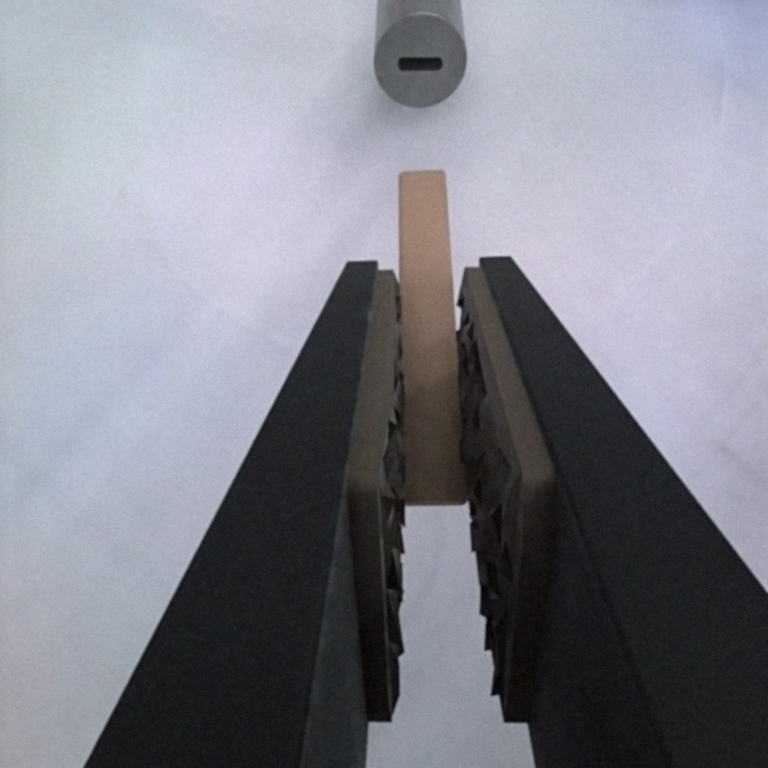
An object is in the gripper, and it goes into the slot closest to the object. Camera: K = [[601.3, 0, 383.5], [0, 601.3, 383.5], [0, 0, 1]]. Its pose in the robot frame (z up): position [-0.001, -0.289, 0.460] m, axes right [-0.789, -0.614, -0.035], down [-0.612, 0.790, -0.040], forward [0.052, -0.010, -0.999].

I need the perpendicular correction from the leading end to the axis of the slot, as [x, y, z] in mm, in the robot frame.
[1.6, -2.1, 4.1]
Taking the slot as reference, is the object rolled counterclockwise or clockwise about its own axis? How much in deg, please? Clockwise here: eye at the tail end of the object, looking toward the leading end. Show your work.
Across its leading end, its midline runs from [398, 174] to [445, 172]
Matched to the slot, that would run from [398, 173] to [445, 172]
So it's rolled about 2° counterclockwise
Answer: counterclockwise, 2°
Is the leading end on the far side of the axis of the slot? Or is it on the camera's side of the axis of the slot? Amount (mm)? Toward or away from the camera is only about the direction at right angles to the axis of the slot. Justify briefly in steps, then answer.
Leading end at [421, 173], slot at [420, 64]
Gap along the axis ≈ 29.5 mm
Pushed straight in, it lands at [419, 87]
Its miss has a component of 23.6 px away from the camera
Scale that way ≈ 4.83 px/mm
Offset = 23.6 / 4.83 = 4.9 mm
Answer: far side, 4.9 mm
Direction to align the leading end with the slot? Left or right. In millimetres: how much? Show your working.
Leading end at [421, 173], slot at [420, 64]
Gap along the axis ≈ 29.5 mm
Pushed straight in, it lands at [419, 87]
Its miss has a component of 1.2 px left
Scale that way ≈ 4.85 px/mm
Offset = 1.2 / 4.85 = 0.2 mm
Answer: right, 0.2 mm
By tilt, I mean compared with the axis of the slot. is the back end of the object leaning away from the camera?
yes
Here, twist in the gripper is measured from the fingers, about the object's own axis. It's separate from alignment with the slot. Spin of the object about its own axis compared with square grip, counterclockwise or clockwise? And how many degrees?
0°
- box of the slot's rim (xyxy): [397, 57, 442, 70]
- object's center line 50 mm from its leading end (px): [430, 411]
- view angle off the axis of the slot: 26°
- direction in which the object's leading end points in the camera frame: [0.01, -0.84, 0.54]
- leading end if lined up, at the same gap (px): [422, 148]
